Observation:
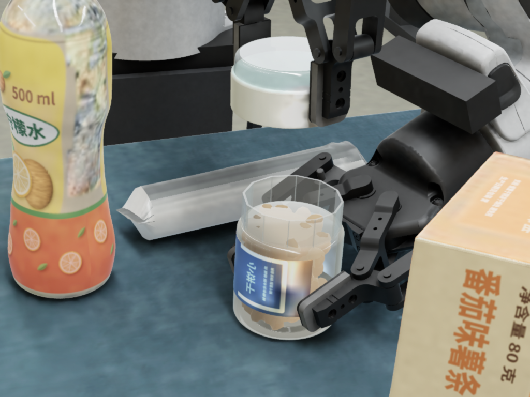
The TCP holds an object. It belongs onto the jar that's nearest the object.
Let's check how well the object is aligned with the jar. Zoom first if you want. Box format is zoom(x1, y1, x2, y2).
zoom(180, 20, 430, 270)
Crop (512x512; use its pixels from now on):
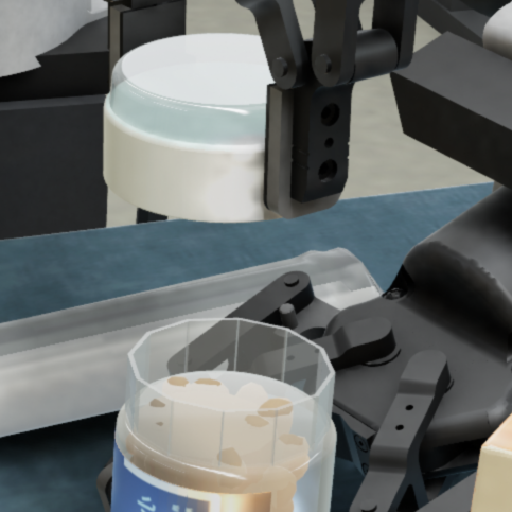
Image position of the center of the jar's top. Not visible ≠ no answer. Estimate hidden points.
(230, 362)
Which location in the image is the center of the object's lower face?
(223, 175)
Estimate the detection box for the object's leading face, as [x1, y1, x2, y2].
[103, 132, 342, 223]
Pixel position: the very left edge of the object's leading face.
(103, 172)
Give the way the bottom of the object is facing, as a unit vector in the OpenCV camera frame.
[-0.02, 0.90, 0.44]
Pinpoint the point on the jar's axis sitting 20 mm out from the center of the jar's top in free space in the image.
(234, 301)
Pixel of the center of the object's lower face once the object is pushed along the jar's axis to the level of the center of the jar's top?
(212, 366)
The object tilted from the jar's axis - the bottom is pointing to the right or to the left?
Right
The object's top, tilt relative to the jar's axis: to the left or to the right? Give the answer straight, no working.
Left
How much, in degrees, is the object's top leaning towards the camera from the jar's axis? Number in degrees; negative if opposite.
-1
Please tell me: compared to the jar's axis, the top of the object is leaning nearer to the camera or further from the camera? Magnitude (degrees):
Further, 1°
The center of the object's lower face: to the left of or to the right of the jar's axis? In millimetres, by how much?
Left, 5 mm
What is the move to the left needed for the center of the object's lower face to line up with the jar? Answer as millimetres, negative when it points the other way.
-5
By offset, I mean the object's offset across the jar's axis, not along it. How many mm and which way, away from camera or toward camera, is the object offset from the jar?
3 mm toward the camera.
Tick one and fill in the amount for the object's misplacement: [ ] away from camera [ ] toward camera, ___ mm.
Toward camera, 3 mm
